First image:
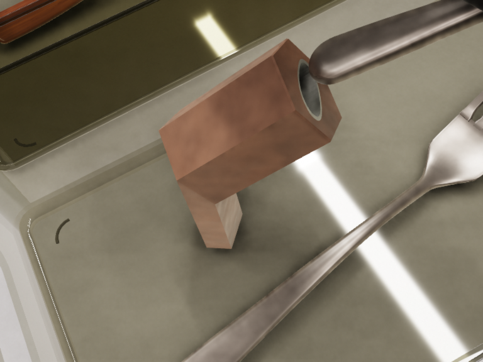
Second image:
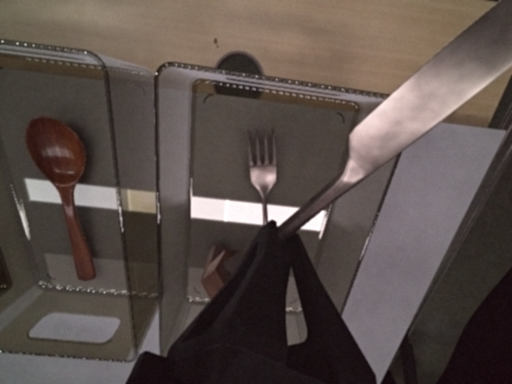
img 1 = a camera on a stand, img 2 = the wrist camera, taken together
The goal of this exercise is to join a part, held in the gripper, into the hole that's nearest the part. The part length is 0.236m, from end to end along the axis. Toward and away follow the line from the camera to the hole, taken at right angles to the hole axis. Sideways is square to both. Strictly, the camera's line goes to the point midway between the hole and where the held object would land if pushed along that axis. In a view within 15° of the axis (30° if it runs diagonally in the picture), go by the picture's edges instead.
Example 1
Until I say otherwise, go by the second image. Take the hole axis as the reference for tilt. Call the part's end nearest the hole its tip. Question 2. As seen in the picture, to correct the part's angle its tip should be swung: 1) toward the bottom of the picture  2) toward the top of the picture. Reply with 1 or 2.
2

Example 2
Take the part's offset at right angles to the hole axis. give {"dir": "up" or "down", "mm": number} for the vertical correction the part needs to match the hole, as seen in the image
{"dir": "up", "mm": 2}

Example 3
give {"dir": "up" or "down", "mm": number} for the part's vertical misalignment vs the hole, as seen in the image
{"dir": "down", "mm": 2}

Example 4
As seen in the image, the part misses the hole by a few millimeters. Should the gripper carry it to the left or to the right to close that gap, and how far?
To the right, 5 mm

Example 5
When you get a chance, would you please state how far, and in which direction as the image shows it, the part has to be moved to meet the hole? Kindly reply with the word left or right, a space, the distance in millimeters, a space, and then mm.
right 5 mm

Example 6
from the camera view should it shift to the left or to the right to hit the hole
to the right

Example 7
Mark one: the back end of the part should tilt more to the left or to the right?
left

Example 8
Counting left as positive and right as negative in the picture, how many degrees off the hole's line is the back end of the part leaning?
-7°

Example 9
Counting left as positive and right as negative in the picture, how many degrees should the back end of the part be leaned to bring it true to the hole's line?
7°
